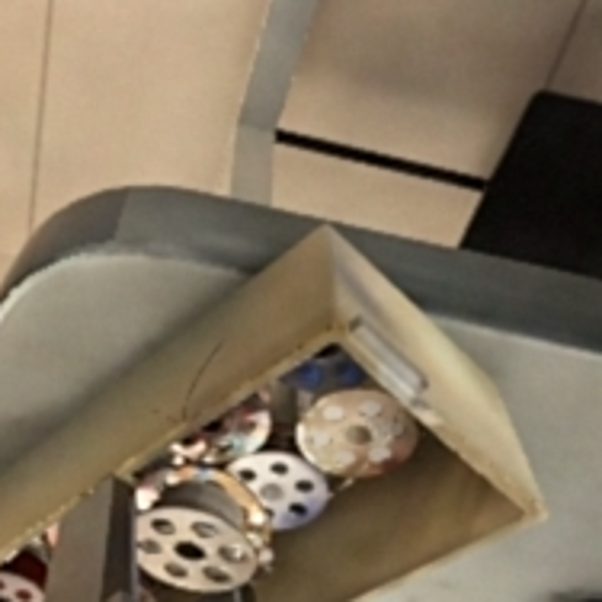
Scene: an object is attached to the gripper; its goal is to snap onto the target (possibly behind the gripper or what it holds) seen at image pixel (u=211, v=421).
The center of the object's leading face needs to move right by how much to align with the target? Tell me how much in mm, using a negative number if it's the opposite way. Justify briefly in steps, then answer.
Leading end at [200, 505], target at [211, 421]
Gap along the axis ≈ 27.8 mm
Pushed straight on, it lands at [210, 414]
Its miss has a component of 2.3 px left
Scale that way ≈ 4.44 px/mm
Offset = 2.3 / 4.44 = 0.5 mm
Answer: 0.5
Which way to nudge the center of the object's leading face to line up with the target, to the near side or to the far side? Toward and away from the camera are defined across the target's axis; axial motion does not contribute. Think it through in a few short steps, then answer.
Leading end at [200, 505], target at [211, 421]
Gap along the axis ≈ 27.8 mm
Pushed straight on, it lands at [210, 414]
Its miss has a component of 6.5 px to the near side
Scale that way ≈ 3.31 px/mm
Offset = 6.5 / 3.31 = 2.0 mm
Answer: Far side
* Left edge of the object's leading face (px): [137, 491]
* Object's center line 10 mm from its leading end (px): [190, 546]
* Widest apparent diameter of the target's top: 116 px
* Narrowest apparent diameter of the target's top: 86 px
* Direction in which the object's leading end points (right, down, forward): [0.27, -0.64, 0.72]
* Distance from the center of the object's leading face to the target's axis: 2.0 mm
